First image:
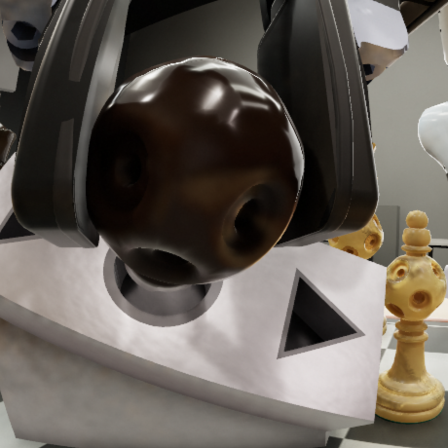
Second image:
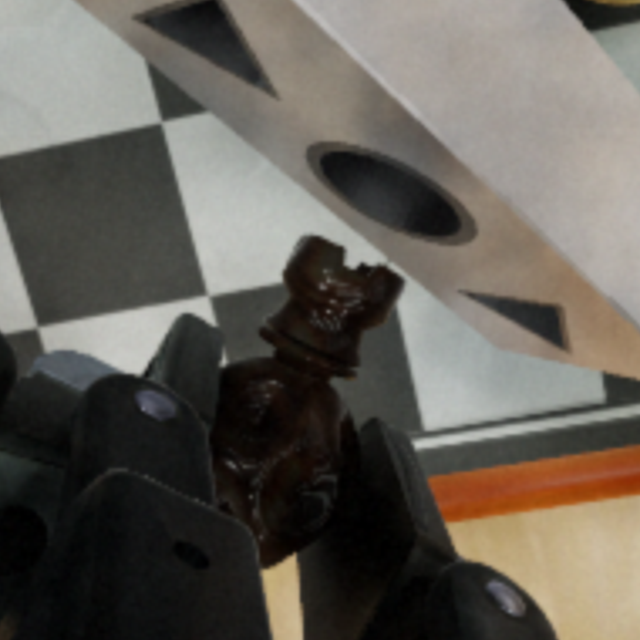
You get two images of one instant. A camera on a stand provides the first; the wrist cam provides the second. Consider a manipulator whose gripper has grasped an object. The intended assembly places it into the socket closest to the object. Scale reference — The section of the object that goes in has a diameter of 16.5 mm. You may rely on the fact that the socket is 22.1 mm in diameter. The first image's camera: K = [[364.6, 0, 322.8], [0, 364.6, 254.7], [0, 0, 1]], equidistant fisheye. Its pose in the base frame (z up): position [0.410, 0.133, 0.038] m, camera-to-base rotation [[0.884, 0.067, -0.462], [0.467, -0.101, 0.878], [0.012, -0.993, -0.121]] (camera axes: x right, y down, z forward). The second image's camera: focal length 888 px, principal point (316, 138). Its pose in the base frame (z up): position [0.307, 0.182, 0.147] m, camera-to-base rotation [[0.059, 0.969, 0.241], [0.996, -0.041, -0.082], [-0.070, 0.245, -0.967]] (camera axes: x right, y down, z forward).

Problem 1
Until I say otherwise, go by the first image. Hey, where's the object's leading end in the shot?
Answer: (164, 253)

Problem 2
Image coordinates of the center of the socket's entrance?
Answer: (163, 267)

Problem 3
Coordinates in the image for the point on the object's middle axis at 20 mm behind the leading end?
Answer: (180, 207)

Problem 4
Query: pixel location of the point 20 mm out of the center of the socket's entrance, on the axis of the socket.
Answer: (166, 214)

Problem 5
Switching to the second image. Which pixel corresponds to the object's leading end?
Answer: (354, 254)

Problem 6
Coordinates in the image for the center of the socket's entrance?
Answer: (388, 195)

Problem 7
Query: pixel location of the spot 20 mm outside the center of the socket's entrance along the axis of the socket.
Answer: (325, 319)

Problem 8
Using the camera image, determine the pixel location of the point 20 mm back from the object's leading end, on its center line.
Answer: (294, 388)

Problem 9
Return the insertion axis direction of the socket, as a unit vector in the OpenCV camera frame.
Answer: [0.46, -0.81, 0.36]

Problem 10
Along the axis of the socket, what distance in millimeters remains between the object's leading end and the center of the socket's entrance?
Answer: 9.6 mm

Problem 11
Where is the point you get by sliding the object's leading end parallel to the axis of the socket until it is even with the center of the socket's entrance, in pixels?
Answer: (384, 197)

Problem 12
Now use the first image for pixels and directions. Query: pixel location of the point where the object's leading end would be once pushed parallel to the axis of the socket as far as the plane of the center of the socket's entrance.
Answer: (163, 275)

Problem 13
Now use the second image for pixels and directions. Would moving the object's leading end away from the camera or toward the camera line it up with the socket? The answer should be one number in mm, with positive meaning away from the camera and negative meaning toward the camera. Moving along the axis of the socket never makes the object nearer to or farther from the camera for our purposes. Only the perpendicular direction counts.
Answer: -1.6

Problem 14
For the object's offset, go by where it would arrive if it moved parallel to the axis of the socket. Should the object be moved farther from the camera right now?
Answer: No

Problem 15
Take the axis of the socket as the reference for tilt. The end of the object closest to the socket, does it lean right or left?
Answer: It leans left.

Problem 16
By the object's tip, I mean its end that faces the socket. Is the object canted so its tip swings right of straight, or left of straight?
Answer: Left

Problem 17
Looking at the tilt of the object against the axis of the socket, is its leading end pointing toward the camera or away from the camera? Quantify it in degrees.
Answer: 11 deg toward
